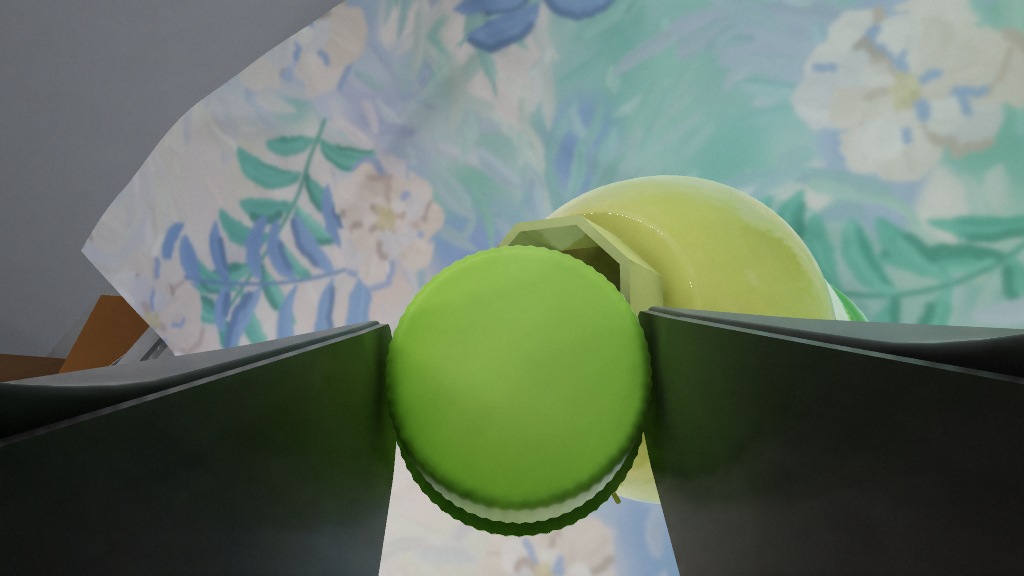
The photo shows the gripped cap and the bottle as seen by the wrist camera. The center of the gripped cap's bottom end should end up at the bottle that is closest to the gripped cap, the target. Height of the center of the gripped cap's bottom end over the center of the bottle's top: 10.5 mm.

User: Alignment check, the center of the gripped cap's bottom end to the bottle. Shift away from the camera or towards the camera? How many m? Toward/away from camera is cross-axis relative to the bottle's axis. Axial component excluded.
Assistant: away, 0.0035 m
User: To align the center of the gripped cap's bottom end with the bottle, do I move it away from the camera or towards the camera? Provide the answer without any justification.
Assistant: away
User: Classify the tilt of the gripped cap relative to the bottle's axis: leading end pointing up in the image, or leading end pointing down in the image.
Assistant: down
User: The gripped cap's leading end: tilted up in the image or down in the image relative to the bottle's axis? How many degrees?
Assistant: down, 15°
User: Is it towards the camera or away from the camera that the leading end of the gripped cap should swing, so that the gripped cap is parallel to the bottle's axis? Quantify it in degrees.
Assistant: towards, 24°
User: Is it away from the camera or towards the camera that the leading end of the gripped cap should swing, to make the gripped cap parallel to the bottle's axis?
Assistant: towards
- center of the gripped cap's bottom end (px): (519, 405)
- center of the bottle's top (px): (548, 302)
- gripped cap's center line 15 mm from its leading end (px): (519, 378)
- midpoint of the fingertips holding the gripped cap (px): (506, 345)
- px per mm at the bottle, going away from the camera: 6.2
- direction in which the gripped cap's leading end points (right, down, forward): [0.01, 0.33, 0.94]
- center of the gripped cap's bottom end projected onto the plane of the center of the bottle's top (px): (552, 406)
